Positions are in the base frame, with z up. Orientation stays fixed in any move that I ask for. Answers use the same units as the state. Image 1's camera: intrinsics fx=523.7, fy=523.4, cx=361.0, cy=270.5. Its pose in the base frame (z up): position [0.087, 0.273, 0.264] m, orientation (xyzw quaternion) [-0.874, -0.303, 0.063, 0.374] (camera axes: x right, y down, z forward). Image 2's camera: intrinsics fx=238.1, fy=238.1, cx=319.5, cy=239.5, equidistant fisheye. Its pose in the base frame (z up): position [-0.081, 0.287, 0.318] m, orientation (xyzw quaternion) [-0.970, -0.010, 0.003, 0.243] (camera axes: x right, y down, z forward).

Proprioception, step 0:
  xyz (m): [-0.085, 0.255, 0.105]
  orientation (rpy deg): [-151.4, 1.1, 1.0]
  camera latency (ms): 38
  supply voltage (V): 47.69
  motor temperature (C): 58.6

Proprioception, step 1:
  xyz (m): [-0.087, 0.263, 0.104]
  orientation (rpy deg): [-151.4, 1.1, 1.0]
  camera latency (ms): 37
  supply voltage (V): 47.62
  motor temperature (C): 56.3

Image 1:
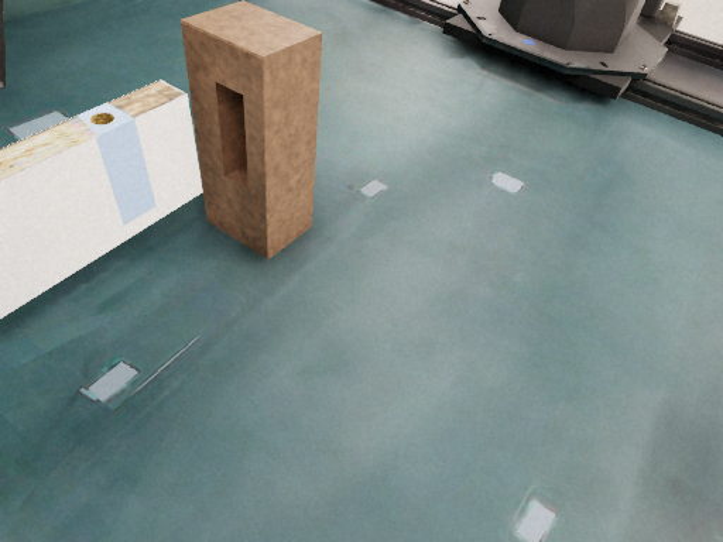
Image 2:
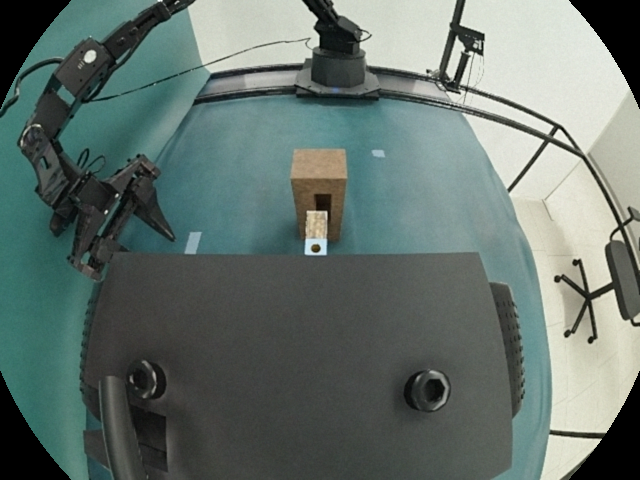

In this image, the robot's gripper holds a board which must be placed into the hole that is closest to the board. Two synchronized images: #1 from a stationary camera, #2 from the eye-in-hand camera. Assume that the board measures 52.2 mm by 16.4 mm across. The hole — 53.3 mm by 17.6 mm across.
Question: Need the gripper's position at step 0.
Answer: [-0.085, 0.255, 0.105]

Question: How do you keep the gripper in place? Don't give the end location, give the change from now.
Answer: [0.000, 0.000, 0.000]
